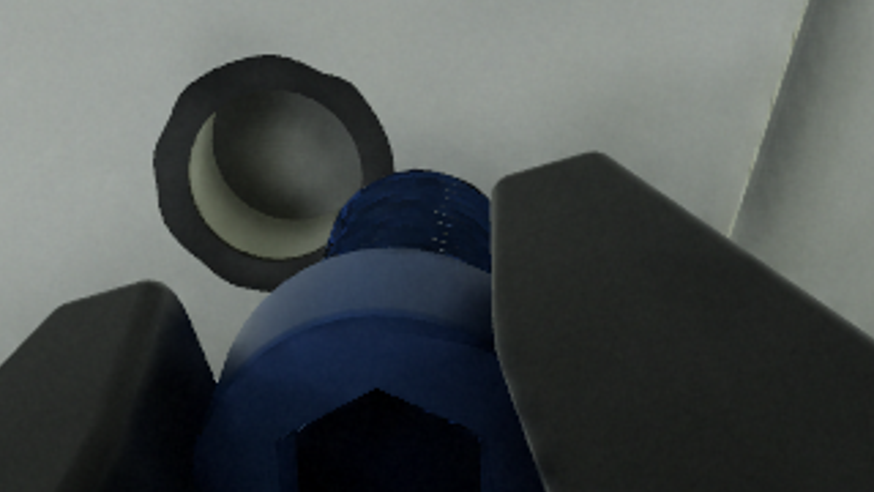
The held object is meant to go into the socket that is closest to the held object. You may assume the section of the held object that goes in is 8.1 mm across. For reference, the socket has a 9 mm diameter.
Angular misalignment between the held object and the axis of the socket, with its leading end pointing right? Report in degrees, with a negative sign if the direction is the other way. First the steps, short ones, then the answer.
Leading end at (419, 256)
20 mm back along its center line: (395, 413)
If it were straight, that would be at (389, 391)
The difference has a component of 5.3 px right
At about 27.89 px/mm, that's 5.3 / 27.89 = 0.2 mm
Its tail end leans asin(0.2 / 20) = 1° that way, so its leading end points left
So: -1
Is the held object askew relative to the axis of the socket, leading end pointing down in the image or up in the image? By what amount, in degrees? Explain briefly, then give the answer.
Leading end at (419, 256)
20 mm back along its center line: (395, 413)
If it were straight, that would be at (389, 391)
The difference has a component of 21.9 px down in the image
At about 26.82 px/mm, that's 21.9 / 26.82 = 0.8 mm
Its tail end leans asin(0.8 / 20) = 2° that way, so its leading end points up in the image
So: 2 degrees up
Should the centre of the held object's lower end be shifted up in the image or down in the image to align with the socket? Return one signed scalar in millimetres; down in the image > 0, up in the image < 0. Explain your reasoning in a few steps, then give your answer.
Leading end at (419, 256), socket at (274, 176)
Gap along the axis ≈ 20.9 mm
Pushed straight in, it lands at (441, 159)
Its miss has a component of 20.2 px up in the image
Scale that way ≈ 18.91 px/mm
Offset = 20.2 / 18.91 = 1.1 mm
So: 1.1
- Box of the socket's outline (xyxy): [187, 89, 361, 262]
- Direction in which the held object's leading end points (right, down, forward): [0.07, -0.24, 0.97]
